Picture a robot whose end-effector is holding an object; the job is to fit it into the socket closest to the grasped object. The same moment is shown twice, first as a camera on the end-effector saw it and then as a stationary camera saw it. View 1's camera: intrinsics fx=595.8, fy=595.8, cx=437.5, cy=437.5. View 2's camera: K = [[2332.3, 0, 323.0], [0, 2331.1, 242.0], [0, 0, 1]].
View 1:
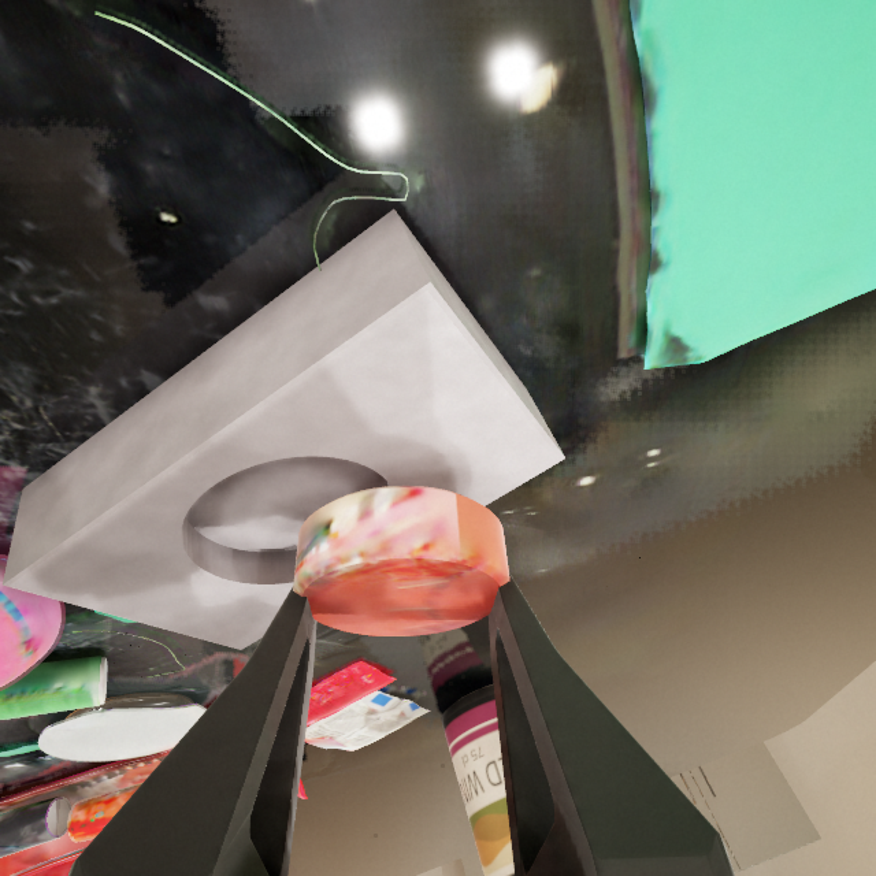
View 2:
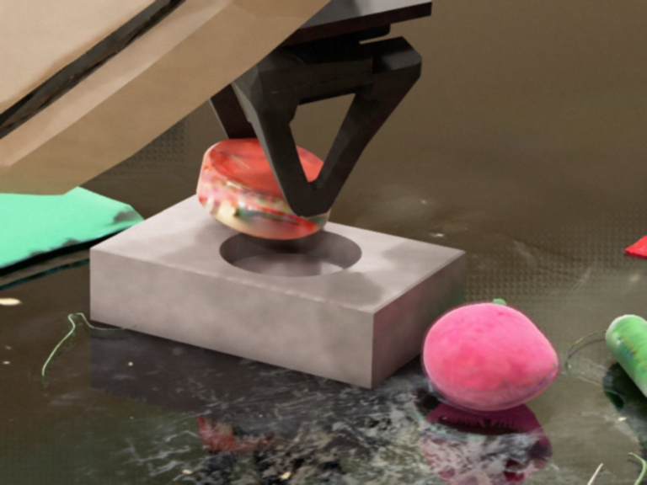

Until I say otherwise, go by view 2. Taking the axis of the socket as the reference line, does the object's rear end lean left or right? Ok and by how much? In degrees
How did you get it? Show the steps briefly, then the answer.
Leading end at x=261, y=207
10 mm back along its center line: x=266, y=184
If it were straight, that would be at x=262, y=182
The difference has a component of 4.7 px right
At about 2.58 px/mm, that's 4.7 / 2.58 = 1.8 mm
Its rear end leans asin(1.8 / 10) = 10° that way, so its leading end points left
Answer: right, 10°

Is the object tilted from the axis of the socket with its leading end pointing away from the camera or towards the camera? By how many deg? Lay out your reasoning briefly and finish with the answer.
Leading end at x=261, y=207
10 mm back along its center line: x=266, y=184
If it were straight, that would be at x=262, y=182
The difference has a component of 1.3 px towards the camera
At about 0.83 px/mm, that's 1.3 / 0.83 = 1.6 mm
Its rear end leans asin(1.6 / 10) = 9° that way, so its leading end points away from the camera
Answer: away, 9°

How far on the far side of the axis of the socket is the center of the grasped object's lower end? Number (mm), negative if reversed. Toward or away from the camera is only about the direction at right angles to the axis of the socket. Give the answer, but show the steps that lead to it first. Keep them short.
View 2: leading end at x=261, y=207, socket at x=290, y=251
View 1: leading end at x=401, y=535, socket at x=295, y=527
Let g be the gap along the axis, d the offset away from view 2's camera, and s the offset to the right in view 2
s ≈ -11.4 mm
In view 2 it looks 16.9 mm out along the axis: 0.94 g + 0.35 d = 16.9
In view 1 it looks 26.2 mm across the axis (right is positive): 0.91 d - 0.41 s = 26.2
Solving: g = 9.2 mm, d = 23.7 mm
Answer: 23.7
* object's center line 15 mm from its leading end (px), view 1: x=402, y=590
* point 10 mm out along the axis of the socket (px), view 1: x=300, y=560
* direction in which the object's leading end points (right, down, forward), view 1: [-0.05, -0.80, 0.60]
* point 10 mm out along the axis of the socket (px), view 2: x=291, y=226
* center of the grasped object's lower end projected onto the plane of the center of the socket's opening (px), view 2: x=261, y=229
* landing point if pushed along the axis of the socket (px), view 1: x=393, y=507
